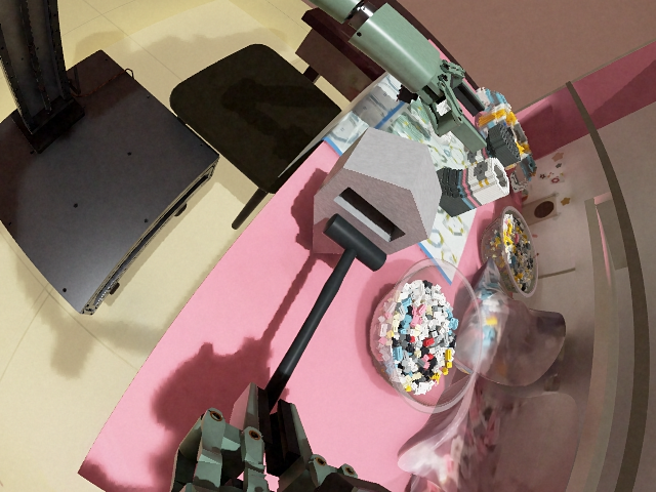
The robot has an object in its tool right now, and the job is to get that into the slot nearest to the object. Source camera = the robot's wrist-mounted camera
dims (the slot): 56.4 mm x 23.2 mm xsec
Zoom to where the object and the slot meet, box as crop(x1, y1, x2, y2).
crop(230, 100, 600, 470)
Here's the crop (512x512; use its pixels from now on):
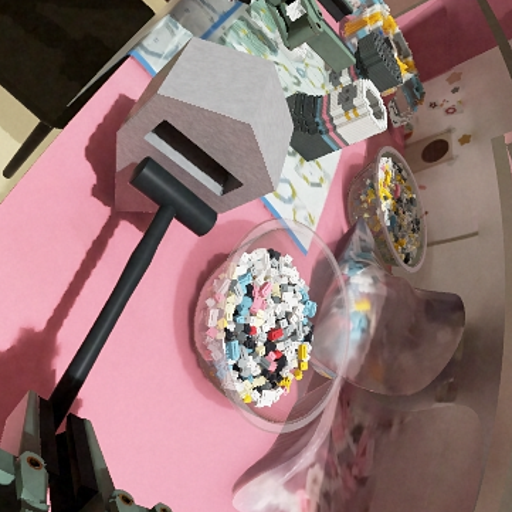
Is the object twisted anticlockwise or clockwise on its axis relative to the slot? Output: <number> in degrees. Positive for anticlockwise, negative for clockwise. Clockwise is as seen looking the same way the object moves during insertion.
-1
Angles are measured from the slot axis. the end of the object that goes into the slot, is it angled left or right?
right
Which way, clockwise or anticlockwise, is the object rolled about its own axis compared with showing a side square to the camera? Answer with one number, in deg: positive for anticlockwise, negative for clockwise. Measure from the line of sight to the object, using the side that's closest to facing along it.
-21
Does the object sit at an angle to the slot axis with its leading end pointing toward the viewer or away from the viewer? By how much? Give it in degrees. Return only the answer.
Toward, 4 deg
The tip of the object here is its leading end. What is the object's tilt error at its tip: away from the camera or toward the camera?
The tip is off by 4° toward the camera.
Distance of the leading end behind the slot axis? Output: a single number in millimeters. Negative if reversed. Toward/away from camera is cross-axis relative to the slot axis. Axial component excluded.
16.6
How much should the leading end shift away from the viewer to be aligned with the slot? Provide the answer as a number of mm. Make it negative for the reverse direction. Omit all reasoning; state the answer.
-16.6
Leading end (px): x=181, y=184
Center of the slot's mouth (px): x=194, y=160
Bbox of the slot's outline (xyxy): [143, 118, 245, 197]
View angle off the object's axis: 60 deg
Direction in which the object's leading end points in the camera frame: [0.46, -0.78, 0.42]
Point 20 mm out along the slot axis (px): x=181, y=188
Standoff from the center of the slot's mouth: 6.7 mm
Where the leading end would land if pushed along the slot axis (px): x=185, y=176
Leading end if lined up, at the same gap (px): x=190, y=169
